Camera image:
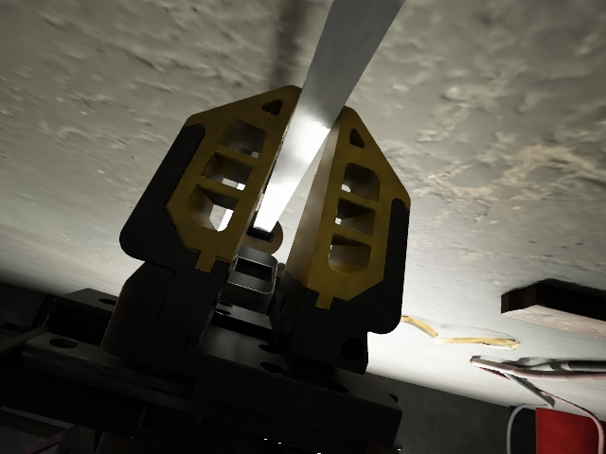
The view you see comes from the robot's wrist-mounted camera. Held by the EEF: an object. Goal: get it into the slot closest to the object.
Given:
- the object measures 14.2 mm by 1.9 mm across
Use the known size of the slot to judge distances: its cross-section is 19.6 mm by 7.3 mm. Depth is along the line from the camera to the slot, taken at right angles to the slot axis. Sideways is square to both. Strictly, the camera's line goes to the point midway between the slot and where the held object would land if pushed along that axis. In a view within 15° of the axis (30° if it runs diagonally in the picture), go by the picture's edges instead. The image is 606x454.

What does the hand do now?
Swing the object's rear end 6° away from the camera, pivoting on its leading end. Then guide it straight in.
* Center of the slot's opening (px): (259, 233)
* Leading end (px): (261, 228)
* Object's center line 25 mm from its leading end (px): (265, 220)
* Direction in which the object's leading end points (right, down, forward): [-0.21, 0.23, 0.95]
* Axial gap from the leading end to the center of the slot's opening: 8.6 mm
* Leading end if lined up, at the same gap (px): (260, 230)
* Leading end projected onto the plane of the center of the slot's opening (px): (260, 232)
